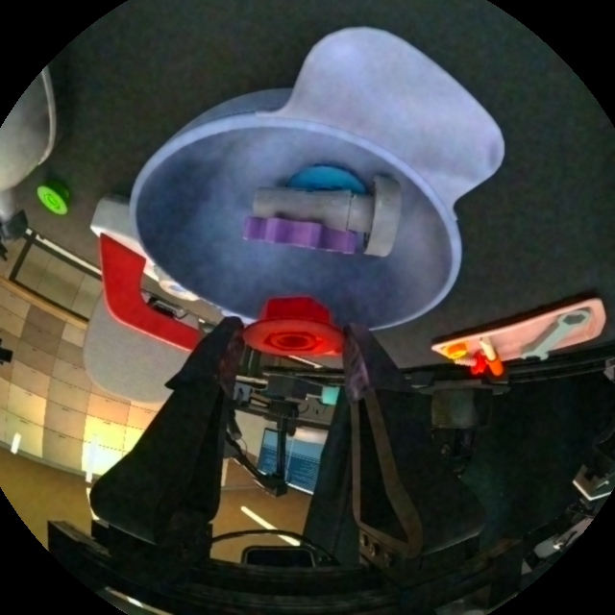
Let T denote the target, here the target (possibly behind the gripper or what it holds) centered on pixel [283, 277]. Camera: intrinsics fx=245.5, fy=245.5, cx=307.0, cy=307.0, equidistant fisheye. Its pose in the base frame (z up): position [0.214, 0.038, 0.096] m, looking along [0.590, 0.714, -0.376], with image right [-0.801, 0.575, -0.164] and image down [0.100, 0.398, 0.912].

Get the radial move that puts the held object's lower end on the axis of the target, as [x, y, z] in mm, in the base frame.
[-1.7, -11.3, 0.0]
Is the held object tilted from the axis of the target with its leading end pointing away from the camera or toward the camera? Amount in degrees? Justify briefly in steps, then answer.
If it were straight, the held object would be seen about 70° from end-on
It's seen about 64° from end-on
Its tail end leans 70 - 64 = 6° toward the camera, so its leading end points away from the camera
Answer: Away, 6°
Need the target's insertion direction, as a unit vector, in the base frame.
[0.00, 0.00, -1.00]
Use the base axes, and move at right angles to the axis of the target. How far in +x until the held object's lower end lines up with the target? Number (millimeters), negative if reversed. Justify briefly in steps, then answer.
Move right ≈ -6.7 mm, along [-0.71, 0.70, 0.00]
Move away from the camera ≈ -9.2 mm, along [0.70, 0.71, 0.00]
x: -6.7 × -0.71 + -9.2 × 0.7 = -1.7 mm
Answer: -1.7
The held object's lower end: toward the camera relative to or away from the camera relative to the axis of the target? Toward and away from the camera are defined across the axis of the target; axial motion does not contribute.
Away
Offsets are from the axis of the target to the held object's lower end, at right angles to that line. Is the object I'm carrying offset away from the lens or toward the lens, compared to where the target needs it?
It's offset away from the lens.
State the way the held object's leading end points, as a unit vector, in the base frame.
[0.18, -0.01, -0.98]
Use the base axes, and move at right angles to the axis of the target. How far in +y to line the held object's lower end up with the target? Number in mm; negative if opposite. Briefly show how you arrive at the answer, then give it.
Move right ≈ -6.7 mm, along [-0.71, 0.70, 0.00]
Move away from the camera ≈ -9.2 mm, along [0.70, 0.71, 0.00]
y: -6.7 × 0.7 + -9.2 × 0.71 = -11.2 mm
Answer: -11.2
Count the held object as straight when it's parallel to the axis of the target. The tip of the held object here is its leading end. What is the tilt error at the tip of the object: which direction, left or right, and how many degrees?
Left, 8°
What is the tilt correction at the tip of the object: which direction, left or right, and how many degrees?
Right, 8°
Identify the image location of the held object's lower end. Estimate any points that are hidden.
(294, 312)
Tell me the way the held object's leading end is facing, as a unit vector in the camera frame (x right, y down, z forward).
[0.01, -0.89, 0.46]
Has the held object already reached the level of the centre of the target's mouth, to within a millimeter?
No
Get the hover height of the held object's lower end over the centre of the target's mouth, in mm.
8.8 mm
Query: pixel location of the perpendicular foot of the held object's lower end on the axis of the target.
(278, 299)
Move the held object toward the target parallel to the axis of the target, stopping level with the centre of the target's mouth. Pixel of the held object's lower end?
(298, 291)
